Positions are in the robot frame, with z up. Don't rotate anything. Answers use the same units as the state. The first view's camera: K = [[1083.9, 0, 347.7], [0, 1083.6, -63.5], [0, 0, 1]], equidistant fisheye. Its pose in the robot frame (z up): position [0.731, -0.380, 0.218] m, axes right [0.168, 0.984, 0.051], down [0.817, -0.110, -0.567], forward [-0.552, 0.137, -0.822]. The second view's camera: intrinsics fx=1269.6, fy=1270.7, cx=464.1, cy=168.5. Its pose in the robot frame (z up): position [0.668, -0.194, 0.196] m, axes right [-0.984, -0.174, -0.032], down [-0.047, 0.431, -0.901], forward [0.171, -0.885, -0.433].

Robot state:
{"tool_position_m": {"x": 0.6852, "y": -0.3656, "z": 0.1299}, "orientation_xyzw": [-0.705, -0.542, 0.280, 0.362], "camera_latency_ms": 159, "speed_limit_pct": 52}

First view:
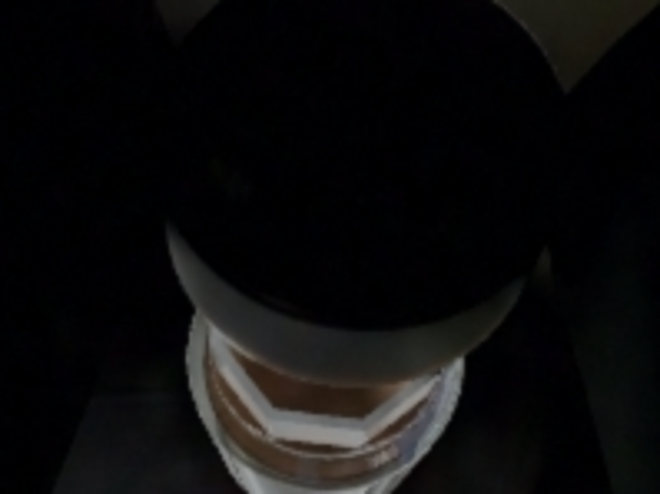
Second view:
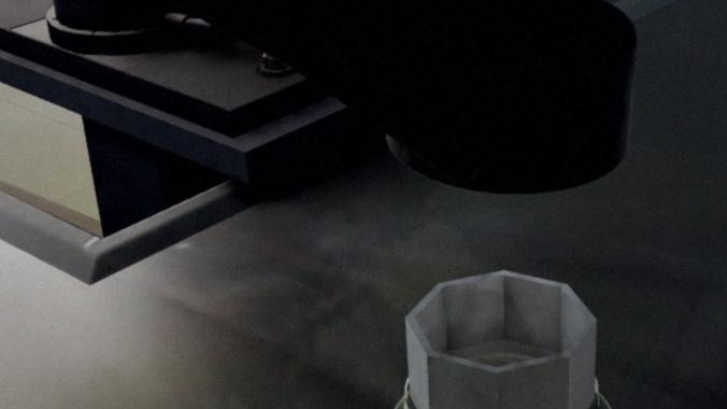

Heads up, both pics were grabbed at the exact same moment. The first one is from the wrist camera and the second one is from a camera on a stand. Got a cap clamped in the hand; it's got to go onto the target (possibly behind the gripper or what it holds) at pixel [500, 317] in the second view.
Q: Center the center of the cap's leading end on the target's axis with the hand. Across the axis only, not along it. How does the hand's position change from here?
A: {"x": 0.0018, "y": -0.0011, "z": 0.0000}

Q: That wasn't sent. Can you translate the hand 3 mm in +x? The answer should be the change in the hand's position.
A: {"x": 0.0030, "y": 0.0000, "z": 0.0000}
